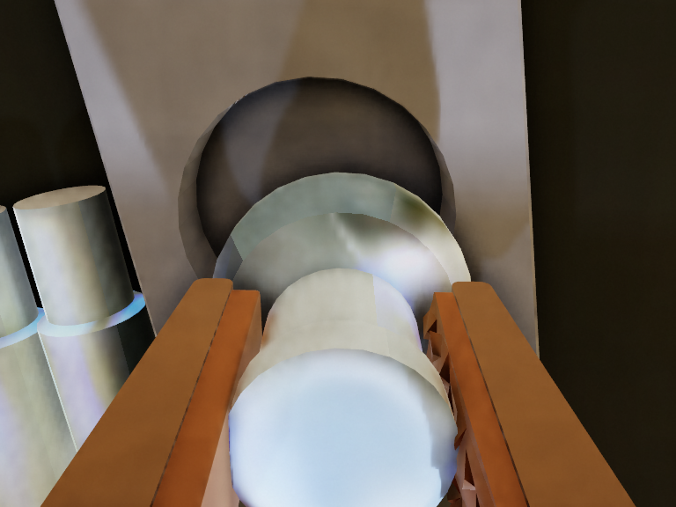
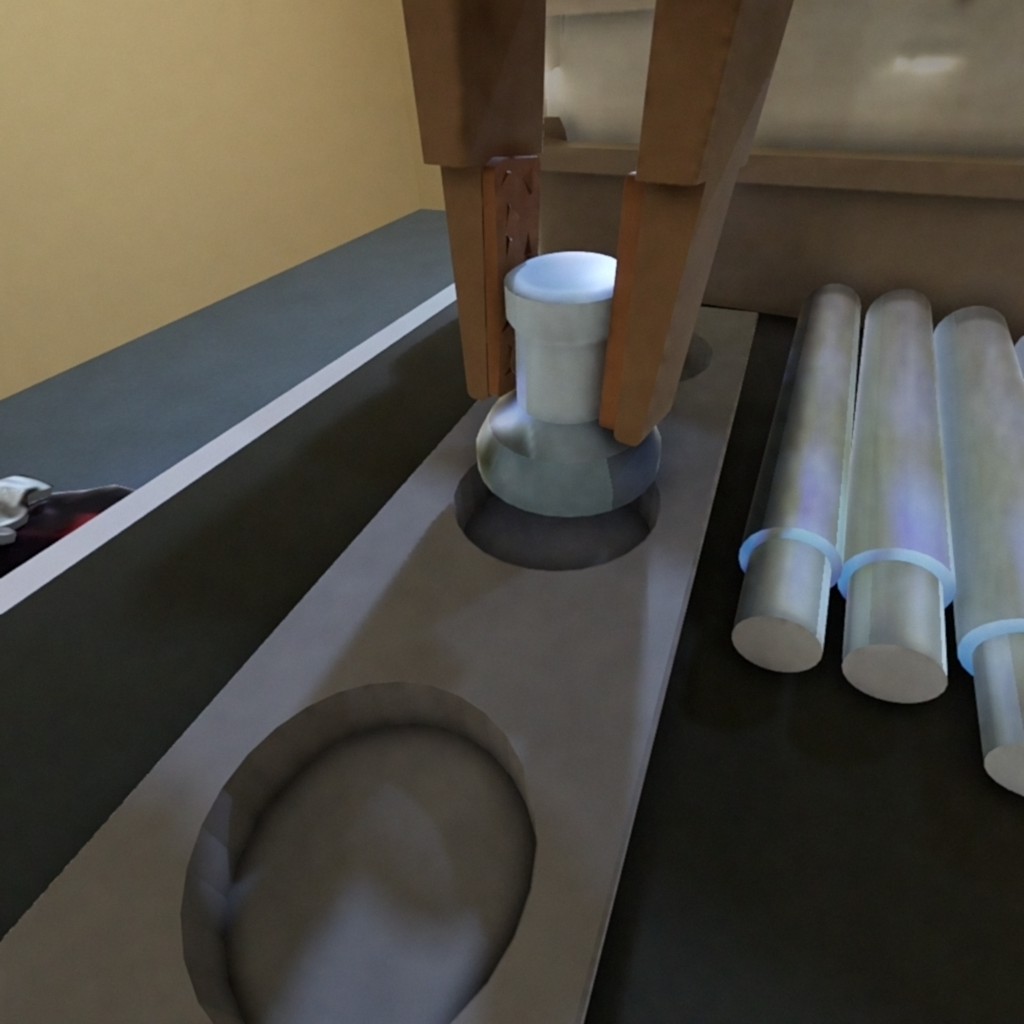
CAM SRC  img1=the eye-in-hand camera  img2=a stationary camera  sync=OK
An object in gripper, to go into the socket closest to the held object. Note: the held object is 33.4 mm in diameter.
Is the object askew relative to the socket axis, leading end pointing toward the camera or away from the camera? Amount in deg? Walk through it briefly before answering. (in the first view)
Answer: Leading end at (341, 295)
30 mm back along its center line: (340, 431)
If it were straight, that would be at (343, 437)
The difference has a component of 5.5 px toward the camera
At about 9.64 px/mm, that's 5.5 / 9.64 = 0.6 mm
Its rear end leans asin(0.6 / 30) = 1° that way, so its leading end points away from the camera
So: away, 1°
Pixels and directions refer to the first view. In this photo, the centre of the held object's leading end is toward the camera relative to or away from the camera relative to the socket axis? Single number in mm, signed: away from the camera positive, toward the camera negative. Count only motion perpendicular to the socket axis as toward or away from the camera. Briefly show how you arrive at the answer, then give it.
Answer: The first view: leading end at (341, 295), socket at (317, 221)
The second view: leading end at (567, 455), socket at (555, 495)
Let g be the gap along the axis, d the offset away from the first view's camera, and s the offset to the right in the first view
s ≈ 3.5 mm
In the first view it looks 9.6 mm out along the axis: 0.29 g + 0.95 d - 0.07 s = 9.6
In the second view it looks 7.4 mm out along the axis: 0.77 g + 0.55 d + 0.33 s = 7.4
Solving: g = 0.9 mm, d = 10.1 mm
So: +10.1
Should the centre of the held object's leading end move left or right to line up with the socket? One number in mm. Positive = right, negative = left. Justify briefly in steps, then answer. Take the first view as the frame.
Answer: Leading end at (341, 295), socket at (317, 221)
Gap along the axis ≈ 0.9 mm
Pushed straight in, it lands at (341, 293)
Its miss has a component of 26.3 px right
Scale that way ≈ 7.53 px/mm
Offset = 26.3 / 7.53 = 3.5 mm
So: -3.5
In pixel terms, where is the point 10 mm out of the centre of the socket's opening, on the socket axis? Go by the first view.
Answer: (314, 246)
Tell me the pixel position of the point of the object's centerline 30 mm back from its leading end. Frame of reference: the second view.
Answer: (568, 297)
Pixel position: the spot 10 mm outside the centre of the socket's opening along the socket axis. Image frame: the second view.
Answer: (555, 448)
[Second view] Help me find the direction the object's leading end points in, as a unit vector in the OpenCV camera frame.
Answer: [0.06, 0.73, 0.68]
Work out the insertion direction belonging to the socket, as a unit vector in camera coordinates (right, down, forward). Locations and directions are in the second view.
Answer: [0.05, 0.75, 0.66]
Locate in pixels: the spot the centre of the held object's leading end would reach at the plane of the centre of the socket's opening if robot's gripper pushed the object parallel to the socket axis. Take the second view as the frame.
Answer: (567, 459)
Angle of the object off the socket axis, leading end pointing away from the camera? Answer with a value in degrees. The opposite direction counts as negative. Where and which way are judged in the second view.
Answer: +1
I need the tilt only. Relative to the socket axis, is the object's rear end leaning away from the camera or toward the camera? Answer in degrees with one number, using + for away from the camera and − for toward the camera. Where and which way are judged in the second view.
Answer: -1
